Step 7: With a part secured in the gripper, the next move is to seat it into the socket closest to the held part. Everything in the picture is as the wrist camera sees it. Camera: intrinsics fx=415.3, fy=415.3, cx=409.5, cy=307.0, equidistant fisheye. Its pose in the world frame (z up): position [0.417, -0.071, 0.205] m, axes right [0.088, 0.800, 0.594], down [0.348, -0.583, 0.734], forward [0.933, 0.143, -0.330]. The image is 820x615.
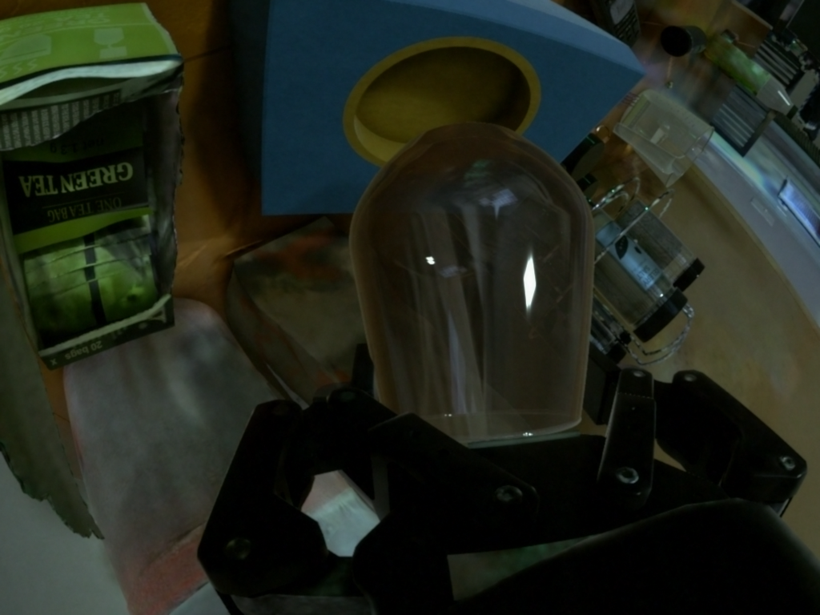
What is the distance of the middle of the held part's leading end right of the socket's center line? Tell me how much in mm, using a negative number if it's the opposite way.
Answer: +3.2
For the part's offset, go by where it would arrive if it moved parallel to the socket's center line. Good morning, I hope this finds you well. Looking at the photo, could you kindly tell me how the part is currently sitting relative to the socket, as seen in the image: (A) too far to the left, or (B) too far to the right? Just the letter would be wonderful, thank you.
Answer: B
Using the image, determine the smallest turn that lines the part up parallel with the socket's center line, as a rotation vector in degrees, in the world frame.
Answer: [-8, -7, -3]
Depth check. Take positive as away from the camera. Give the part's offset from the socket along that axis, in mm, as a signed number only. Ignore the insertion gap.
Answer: +1.0
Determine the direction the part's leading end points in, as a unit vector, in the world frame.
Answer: [-0.20, 0.57, -0.80]
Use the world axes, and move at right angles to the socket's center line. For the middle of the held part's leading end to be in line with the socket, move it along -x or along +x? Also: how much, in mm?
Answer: 0.4 mm -x
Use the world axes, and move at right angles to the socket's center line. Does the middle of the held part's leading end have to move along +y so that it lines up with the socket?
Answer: no
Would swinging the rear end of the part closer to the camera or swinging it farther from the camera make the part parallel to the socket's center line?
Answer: closer
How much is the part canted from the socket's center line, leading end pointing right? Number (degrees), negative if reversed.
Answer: +9
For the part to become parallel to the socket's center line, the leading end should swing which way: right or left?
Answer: left
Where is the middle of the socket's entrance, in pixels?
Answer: (444, 115)
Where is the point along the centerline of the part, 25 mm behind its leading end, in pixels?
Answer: (469, 208)
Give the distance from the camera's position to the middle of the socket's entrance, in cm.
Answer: 18.8 cm
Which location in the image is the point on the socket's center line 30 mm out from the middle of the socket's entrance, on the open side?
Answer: (460, 169)
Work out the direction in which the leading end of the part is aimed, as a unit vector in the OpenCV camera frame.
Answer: [-0.04, -0.99, 0.15]
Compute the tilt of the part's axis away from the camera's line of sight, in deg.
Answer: 60
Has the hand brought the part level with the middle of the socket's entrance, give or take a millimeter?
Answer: no
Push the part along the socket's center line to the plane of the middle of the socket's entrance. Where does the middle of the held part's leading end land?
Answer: (452, 115)
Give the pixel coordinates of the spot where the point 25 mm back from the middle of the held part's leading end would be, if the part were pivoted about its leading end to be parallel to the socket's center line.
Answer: (478, 204)
